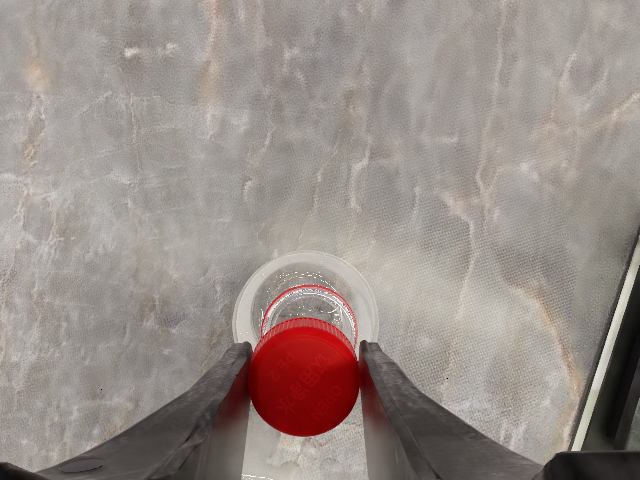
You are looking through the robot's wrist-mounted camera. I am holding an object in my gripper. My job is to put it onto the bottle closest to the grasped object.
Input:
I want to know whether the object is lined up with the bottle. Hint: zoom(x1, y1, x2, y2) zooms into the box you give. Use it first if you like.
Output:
zoom(170, 200, 450, 480)
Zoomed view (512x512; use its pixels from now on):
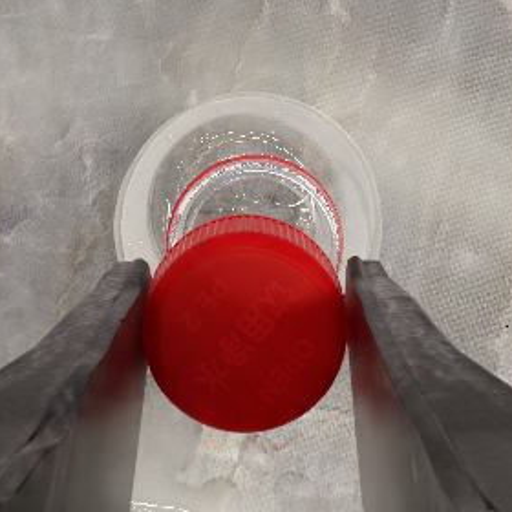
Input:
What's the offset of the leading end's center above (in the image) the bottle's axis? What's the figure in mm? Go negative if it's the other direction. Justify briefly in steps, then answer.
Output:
Leading end at (245, 311), bottle at (256, 248)
Gap along the axis ≈ 3.0 mm
Pushed straight on, it lands at (245, 309)
Its miss has a component of 60.3 px down in the image
Scale that way ≈ 6.87 px/mm
Offset = 60.3 / 6.87 = 8.8 mm
So: -8.8
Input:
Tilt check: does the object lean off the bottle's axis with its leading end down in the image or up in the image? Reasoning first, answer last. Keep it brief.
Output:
Leading end at (245, 311)
10 mm back along its center line: (245, 333)
If it were straight, that would be at (246, 322)
The difference has a component of 11.7 px down in the image
At about 7.58 px/mm, that's 11.7 / 7.58 = 1.5 mm
Its tail end leans asin(1.5 / 10) = 9° that way, so its leading end points up in the image
So: Up
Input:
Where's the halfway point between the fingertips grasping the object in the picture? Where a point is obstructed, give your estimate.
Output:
(244, 256)
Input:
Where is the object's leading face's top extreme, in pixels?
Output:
(245, 213)
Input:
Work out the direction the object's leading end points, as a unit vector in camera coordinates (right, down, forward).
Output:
[-0.03, -0.06, 1.00]
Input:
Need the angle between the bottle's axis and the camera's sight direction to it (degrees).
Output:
4°
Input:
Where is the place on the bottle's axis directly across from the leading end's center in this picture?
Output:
(256, 250)
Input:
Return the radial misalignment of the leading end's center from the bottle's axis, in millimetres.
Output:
8.9 mm
